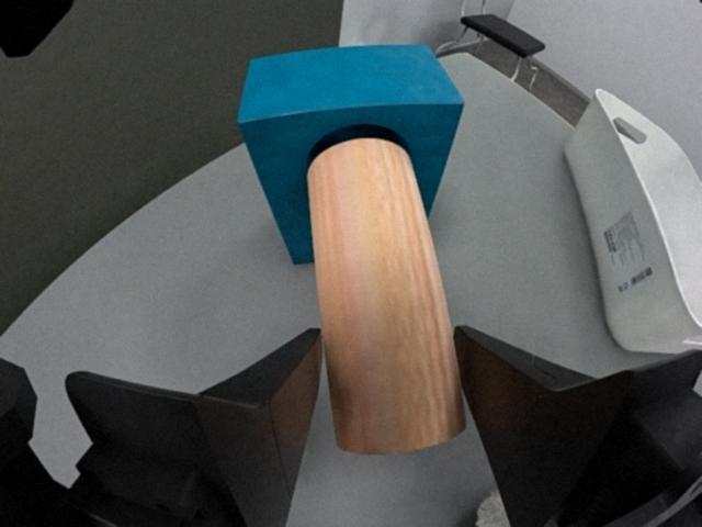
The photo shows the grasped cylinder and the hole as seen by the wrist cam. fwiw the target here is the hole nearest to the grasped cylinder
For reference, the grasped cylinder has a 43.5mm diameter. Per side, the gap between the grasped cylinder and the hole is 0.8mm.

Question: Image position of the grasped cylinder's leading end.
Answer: (359, 173)

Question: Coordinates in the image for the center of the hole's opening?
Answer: (358, 164)

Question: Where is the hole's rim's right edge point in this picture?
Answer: (410, 156)

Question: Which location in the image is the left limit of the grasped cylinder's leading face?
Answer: (308, 182)

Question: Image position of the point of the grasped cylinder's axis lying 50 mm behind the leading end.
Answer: (379, 288)

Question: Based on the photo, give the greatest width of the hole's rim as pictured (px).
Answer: 106 px

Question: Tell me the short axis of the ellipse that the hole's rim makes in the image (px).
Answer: 71 px

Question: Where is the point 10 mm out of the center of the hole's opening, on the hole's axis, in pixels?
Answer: (362, 182)

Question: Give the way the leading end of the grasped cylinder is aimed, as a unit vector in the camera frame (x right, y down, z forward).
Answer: [-0.13, -0.93, 0.34]

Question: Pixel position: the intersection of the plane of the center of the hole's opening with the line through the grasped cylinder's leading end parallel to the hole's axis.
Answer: (358, 165)

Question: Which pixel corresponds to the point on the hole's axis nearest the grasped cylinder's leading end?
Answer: (360, 172)

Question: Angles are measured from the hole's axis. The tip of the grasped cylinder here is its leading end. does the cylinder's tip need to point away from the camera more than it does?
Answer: yes

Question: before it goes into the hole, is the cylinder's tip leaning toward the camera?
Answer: yes

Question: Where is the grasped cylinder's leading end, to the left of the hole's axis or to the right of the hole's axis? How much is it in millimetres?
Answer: left, 0.4 mm

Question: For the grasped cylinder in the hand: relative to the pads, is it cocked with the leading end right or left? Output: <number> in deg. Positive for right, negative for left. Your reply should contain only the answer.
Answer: -7.7
